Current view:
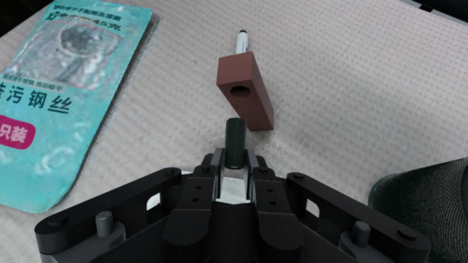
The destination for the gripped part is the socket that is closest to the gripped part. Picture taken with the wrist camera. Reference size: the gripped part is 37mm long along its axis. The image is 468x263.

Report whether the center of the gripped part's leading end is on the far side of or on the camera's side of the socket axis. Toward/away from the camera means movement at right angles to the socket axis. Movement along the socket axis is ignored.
Far side
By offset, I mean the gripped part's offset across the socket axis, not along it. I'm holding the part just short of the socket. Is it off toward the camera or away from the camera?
It's off away from the camera.
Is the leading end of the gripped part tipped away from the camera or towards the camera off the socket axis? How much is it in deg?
0°
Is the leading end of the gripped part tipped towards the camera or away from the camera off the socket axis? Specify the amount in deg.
0°
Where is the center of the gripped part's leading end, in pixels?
(236, 121)
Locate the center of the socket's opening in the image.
(240, 91)
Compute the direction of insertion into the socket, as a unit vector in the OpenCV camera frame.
[0.06, -0.93, 0.37]
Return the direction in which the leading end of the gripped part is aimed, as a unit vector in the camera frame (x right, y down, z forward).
[0.05, -0.93, 0.37]
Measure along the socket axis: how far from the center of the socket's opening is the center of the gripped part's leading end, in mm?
23 mm
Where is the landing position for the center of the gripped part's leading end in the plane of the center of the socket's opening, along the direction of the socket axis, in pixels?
(238, 96)
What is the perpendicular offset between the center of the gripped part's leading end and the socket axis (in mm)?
7 mm
